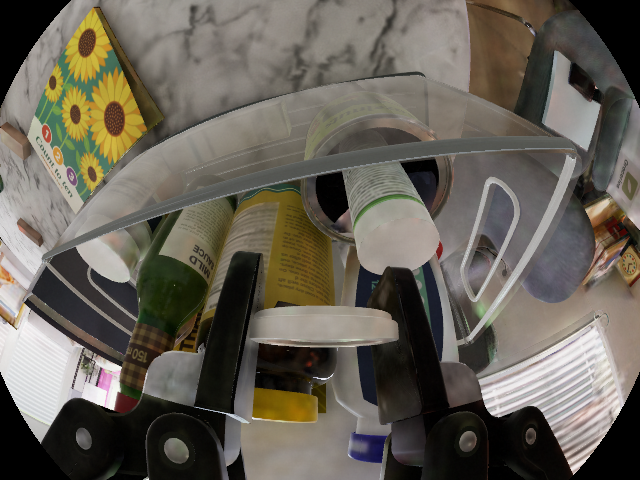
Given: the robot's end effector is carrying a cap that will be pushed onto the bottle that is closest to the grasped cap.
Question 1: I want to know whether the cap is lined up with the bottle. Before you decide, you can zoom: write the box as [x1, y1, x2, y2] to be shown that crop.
[80, 60, 450, 430]
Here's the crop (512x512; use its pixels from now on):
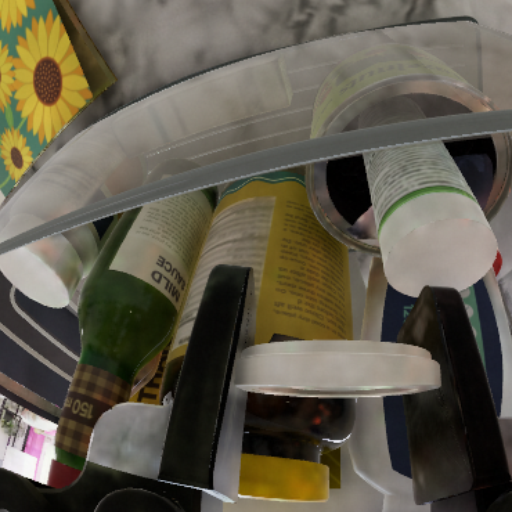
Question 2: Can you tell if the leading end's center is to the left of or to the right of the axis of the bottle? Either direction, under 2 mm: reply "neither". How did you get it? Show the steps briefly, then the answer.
Leading end at [336, 359], bottle at [442, 263]
Gap along the axis ≈ 27.1 mm
Pushed straight on, it lands at [333, 245]
Its miss has a component of 104.5 px left
Scale that way ≈ 4.35 px/mm
Offset = 104.5 / 4.35 = 24.0 mm
Final answer: left
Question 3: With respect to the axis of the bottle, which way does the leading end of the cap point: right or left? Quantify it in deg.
5° right
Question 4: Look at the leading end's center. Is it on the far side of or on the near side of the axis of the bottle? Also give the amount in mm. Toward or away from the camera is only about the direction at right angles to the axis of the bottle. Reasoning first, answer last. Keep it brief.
Leading end at [336, 359], bottle at [442, 263]
Gap along the axis ≈ 27.1 mm
Pushed straight on, it lands at [333, 245]
Its miss has a component of 39.0 px to the near side
Scale that way ≈ 2.96 px/mm
Offset = 39.0 / 2.96 = 13.2 mm
Final answer: 13.2 mm to the near side
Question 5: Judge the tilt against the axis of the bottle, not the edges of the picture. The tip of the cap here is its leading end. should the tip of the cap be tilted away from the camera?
yes
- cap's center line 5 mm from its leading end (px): [335, 388]
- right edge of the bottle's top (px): [498, 252]
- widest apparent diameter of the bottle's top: 118 px
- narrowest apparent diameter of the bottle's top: 76 px
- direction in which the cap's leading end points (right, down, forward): [0.01, -0.88, 0.48]
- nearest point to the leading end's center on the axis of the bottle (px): [471, 365]
